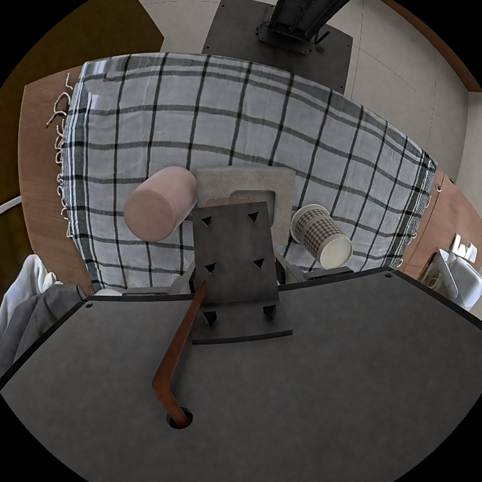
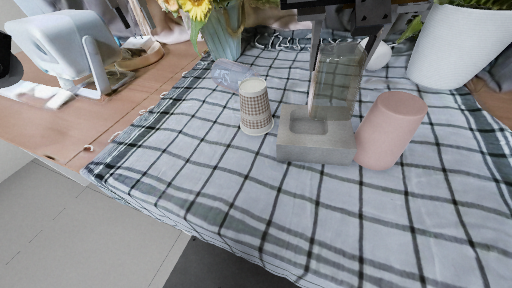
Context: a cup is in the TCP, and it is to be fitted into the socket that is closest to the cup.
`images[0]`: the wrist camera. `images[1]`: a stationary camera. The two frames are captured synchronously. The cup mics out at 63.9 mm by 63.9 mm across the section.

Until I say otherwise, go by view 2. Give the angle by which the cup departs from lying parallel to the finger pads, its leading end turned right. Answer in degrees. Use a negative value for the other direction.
-0.2
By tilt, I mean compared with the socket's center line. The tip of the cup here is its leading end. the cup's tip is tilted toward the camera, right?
yes
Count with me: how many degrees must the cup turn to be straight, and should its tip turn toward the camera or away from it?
5.1 degrees, away from the camera.
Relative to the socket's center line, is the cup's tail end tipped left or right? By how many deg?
left, 1.9°
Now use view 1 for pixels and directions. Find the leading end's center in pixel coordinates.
[232, 222]
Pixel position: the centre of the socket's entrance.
[253, 214]
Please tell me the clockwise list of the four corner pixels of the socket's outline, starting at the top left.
[228, 190], [280, 190], [276, 236], [228, 237]
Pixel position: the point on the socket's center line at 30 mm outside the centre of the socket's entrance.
[256, 223]
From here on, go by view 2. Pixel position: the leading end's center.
[328, 109]
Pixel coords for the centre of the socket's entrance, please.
[308, 121]
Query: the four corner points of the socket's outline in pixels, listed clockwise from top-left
[290, 108], [326, 110], [328, 135], [288, 133]
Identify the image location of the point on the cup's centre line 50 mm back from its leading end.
[334, 79]
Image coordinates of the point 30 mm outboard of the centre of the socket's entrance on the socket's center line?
[310, 107]
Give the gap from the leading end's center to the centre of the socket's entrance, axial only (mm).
29.1 mm
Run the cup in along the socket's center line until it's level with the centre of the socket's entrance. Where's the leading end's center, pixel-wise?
[324, 122]
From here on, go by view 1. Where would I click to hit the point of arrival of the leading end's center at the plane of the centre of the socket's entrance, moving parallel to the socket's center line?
[232, 214]
